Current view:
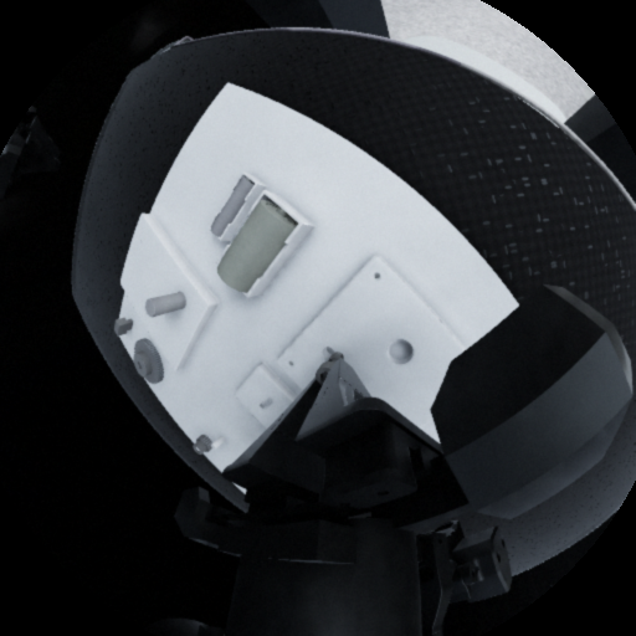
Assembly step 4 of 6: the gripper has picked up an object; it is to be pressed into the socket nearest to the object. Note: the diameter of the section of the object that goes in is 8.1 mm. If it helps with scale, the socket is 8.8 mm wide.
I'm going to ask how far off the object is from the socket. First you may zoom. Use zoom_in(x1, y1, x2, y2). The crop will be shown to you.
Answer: zoom_in(280, 280, 410, 410)
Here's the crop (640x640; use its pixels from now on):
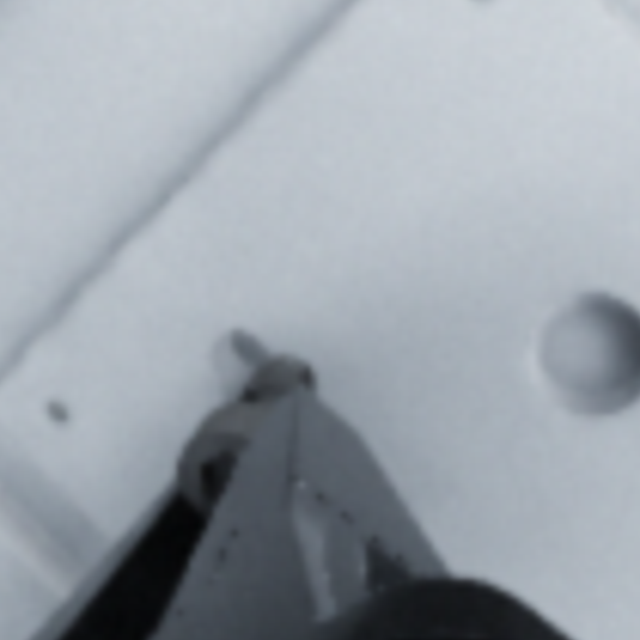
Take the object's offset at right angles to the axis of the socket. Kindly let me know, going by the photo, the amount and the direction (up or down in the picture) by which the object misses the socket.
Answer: Up, 2 mm
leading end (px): x=286, y=380
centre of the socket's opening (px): x=239, y=361
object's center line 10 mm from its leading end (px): x=268, y=412
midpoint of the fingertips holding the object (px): x=272, y=438
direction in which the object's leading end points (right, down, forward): [0.29, -0.26, 0.92]
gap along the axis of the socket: 9 mm
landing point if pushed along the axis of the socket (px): x=305, y=354
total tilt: 4.1°
